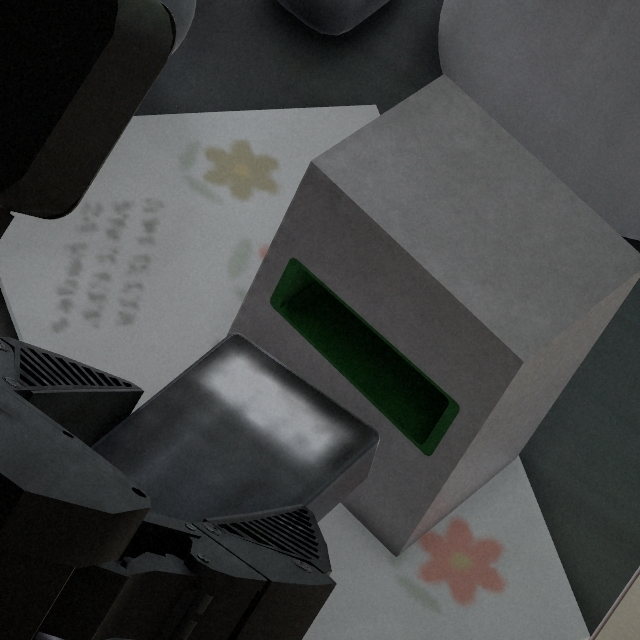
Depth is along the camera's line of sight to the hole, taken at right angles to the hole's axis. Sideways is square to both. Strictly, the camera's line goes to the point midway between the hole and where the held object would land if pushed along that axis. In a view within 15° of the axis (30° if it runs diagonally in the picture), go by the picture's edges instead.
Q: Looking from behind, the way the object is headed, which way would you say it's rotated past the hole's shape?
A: Counterclockwise.
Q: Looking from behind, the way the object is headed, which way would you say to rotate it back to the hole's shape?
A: Clockwise.
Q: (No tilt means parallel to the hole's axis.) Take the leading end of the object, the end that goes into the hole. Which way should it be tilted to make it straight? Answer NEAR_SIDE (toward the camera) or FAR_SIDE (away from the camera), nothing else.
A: FAR_SIDE
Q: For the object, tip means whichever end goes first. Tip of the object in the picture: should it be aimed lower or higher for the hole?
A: lower
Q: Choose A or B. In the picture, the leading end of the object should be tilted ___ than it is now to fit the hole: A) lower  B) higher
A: A
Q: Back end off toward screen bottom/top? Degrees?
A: Toward screen bottom, 3.5°
